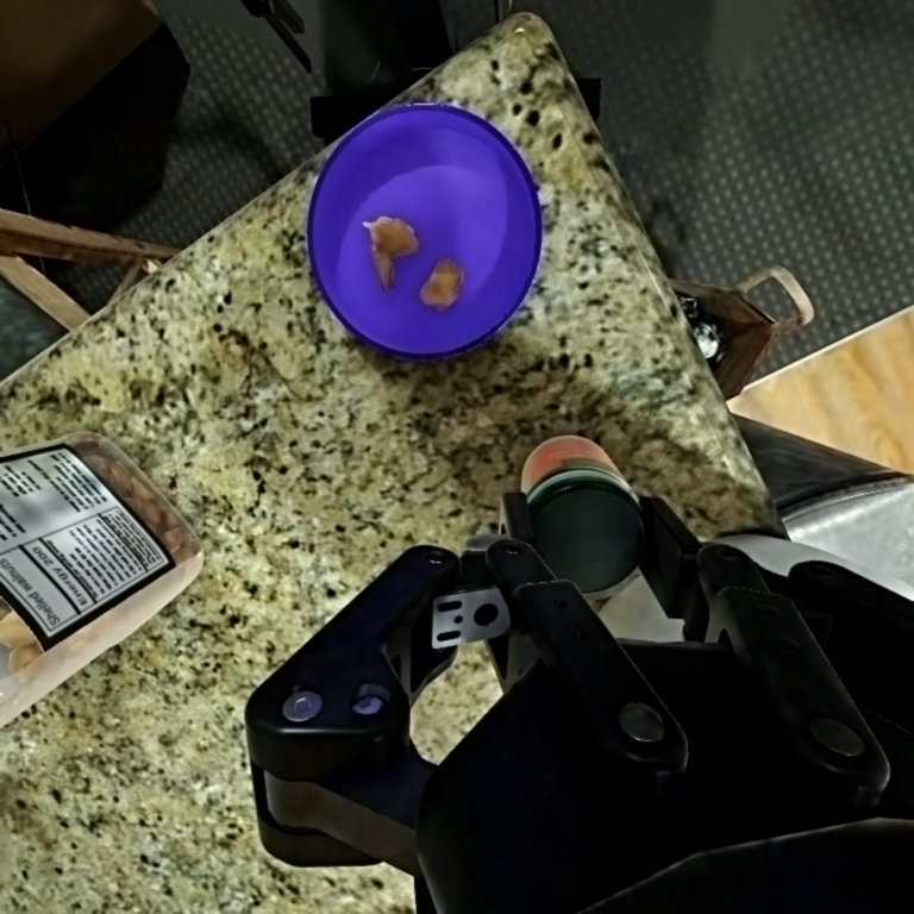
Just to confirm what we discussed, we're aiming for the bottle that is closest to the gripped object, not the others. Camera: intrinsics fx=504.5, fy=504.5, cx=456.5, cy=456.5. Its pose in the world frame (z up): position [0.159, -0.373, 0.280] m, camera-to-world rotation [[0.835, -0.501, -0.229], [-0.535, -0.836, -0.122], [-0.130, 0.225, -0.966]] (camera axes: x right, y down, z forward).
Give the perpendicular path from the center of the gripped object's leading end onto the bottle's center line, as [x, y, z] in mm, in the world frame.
[-3.2, -17.9, 0.0]
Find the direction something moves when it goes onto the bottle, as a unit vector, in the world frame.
[0.00, 0.00, -1.00]
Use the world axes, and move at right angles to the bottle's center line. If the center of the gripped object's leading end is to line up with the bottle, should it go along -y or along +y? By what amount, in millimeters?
-y, 18 mm
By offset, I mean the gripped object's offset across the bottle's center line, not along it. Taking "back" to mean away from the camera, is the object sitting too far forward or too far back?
too far forward
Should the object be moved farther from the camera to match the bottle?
Yes
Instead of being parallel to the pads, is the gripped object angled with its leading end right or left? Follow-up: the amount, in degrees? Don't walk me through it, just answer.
0 degrees
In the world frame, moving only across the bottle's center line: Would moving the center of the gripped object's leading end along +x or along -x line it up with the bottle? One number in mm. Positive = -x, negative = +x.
+3
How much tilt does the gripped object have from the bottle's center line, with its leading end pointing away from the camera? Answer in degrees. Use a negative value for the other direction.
-7
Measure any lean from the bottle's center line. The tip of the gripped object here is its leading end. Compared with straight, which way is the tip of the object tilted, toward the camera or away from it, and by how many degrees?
Toward the camera, 7°
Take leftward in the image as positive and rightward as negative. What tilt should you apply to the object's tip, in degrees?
-3°
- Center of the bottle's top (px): (589, 553)
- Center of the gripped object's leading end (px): (576, 521)
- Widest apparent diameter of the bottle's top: 106 px
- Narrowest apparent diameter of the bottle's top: 95 px
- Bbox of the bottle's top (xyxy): [537, 504, 643, 600]
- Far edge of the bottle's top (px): (603, 599)
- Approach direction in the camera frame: [0.13, -0.22, 0.97]
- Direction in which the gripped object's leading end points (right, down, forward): [0.04, -0.33, 0.94]
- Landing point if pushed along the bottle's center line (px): (572, 508)
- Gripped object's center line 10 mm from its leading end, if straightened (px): (579, 532)
